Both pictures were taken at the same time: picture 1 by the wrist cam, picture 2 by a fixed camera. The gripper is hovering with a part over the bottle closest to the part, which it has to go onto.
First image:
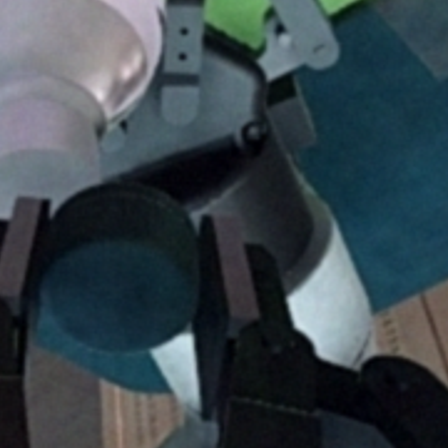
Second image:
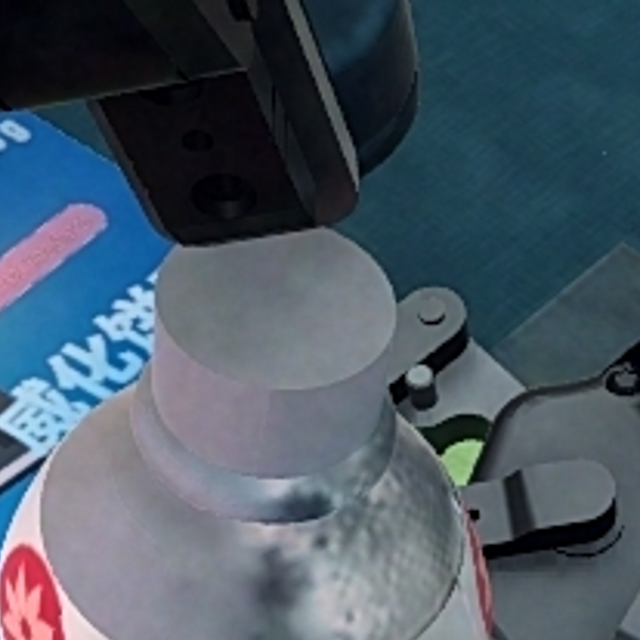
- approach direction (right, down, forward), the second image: [-0.21, 0.54, 0.81]
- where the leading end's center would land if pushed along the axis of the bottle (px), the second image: [269, 191]
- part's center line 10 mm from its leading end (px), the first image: [120, 274]
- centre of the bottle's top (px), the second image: [277, 298]
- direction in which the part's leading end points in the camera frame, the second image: [0.01, 0.44, 0.90]
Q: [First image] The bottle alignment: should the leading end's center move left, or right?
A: left
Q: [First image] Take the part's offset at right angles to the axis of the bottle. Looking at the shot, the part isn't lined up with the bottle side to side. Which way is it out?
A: Right
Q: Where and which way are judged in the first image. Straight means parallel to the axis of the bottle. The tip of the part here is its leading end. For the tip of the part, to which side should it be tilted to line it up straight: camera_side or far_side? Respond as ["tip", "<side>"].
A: ["tip", "camera_side"]
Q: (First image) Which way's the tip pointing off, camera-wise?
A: Away from the camera.
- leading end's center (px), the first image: [121, 243]
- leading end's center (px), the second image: [278, 95]
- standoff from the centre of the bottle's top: 14 mm
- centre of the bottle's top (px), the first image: [38, 191]
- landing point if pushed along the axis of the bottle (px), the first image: [117, 191]
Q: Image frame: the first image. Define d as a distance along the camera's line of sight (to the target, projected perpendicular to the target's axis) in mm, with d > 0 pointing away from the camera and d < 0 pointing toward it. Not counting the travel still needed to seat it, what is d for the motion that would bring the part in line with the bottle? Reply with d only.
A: -1
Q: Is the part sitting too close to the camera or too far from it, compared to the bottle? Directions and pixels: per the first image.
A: Too far
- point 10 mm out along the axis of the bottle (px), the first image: [38, 228]
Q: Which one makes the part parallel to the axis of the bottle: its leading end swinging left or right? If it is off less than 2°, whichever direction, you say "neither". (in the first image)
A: left
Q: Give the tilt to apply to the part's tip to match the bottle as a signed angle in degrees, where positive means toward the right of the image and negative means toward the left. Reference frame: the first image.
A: -5°
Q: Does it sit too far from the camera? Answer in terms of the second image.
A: Yes.
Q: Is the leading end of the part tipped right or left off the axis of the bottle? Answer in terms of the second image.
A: right
